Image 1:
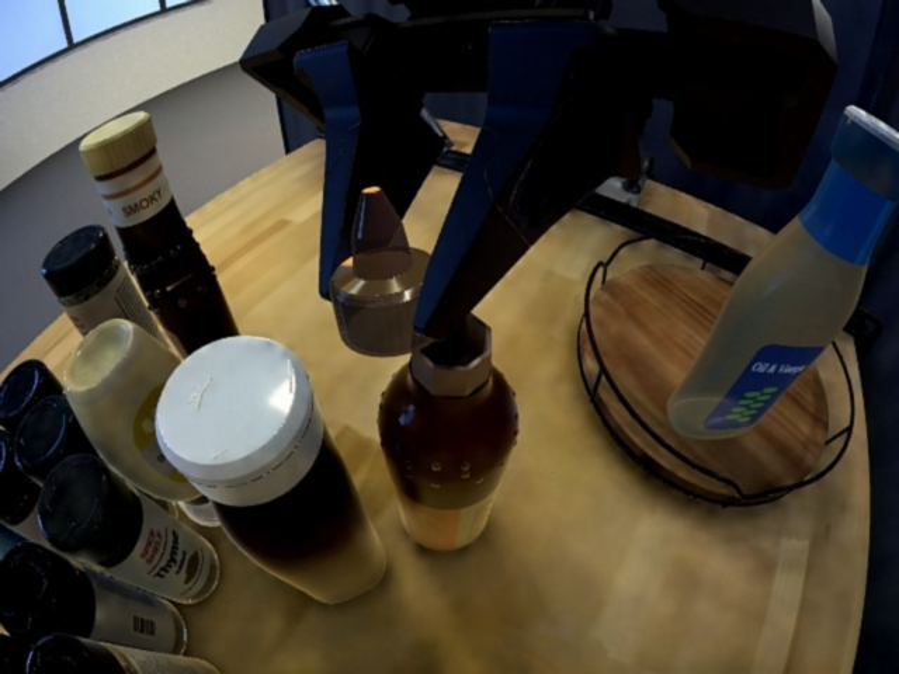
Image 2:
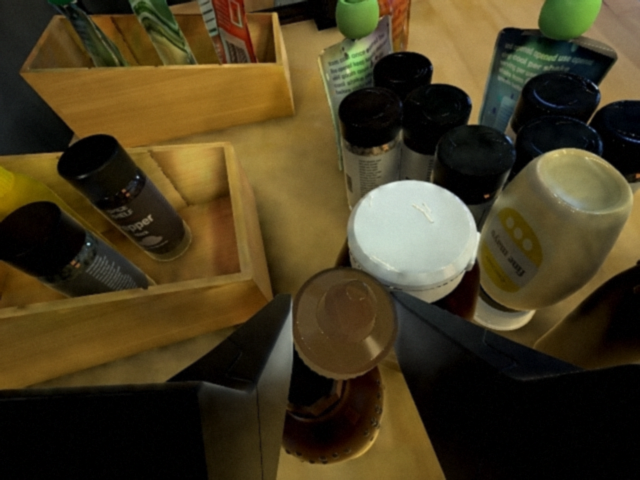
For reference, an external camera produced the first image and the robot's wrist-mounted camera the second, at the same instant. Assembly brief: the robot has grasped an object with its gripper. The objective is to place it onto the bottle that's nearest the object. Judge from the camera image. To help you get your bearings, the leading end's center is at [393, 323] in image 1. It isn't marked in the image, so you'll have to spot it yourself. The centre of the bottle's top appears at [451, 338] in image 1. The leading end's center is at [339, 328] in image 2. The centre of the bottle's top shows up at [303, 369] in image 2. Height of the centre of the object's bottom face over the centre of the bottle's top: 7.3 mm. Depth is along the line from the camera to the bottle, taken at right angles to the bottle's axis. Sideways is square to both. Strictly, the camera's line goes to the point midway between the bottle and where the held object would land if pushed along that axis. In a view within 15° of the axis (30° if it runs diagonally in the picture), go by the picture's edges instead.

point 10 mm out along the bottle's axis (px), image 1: [452, 314]
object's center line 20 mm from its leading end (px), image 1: [382, 259]
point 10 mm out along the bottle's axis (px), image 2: [297, 362]
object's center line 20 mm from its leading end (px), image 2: [346, 312]
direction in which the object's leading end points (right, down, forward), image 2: [-0.05, 0.44, 0.90]
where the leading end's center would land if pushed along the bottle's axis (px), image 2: [341, 335]
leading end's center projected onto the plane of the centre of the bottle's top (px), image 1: [394, 340]
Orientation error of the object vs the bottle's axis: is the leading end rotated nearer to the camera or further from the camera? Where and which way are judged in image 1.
nearer
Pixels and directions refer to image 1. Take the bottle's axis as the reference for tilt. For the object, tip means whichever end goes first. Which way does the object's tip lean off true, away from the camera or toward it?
Toward
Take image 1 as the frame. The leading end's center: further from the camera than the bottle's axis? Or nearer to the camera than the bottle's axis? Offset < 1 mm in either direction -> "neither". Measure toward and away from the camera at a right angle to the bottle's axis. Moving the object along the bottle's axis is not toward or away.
neither
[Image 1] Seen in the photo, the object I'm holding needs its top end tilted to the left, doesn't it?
No
